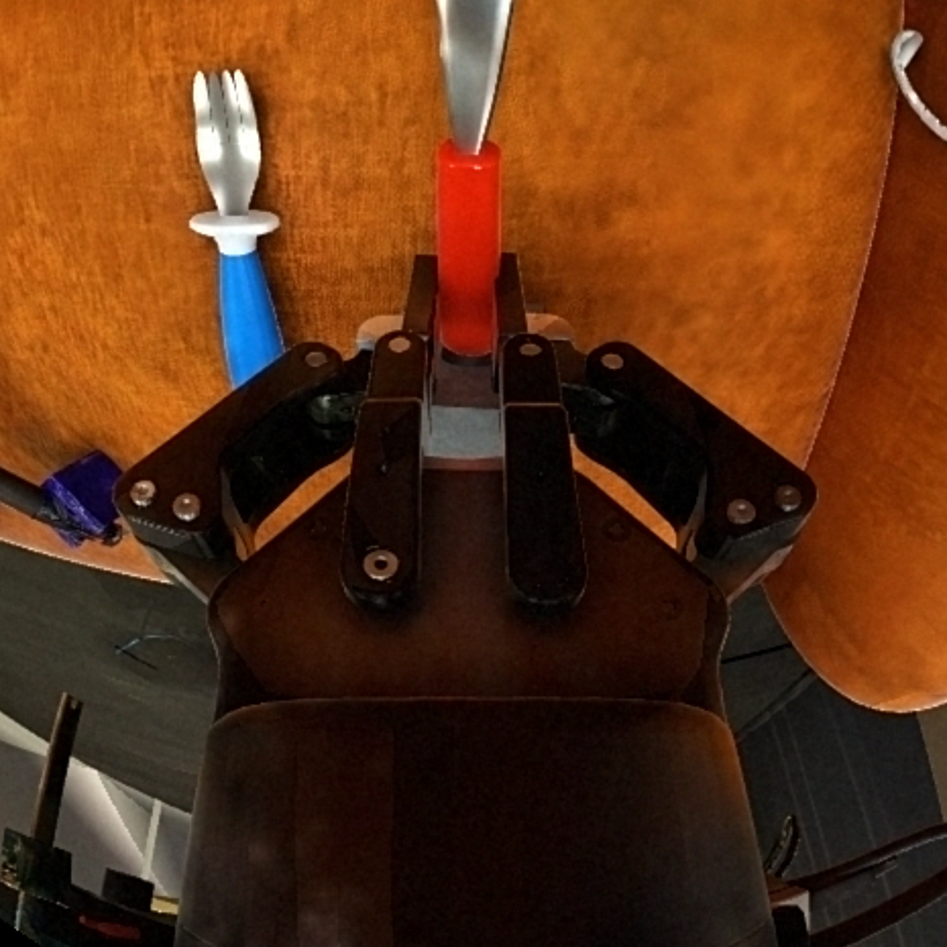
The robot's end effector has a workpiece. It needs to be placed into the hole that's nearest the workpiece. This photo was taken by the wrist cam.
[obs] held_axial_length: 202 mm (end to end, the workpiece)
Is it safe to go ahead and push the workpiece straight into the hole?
No. Tilt the workpiece's tail end 19° further from the camera, pivoting on its leading end. Then slide it straight in.
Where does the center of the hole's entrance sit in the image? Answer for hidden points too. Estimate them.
(469, 354)
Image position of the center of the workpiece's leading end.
(469, 348)
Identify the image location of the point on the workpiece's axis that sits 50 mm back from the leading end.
(469, 242)
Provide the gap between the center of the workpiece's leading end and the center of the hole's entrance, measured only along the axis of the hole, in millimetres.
2.3 mm
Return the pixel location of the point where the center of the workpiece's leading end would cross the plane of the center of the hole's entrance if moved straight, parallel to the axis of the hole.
(469, 354)
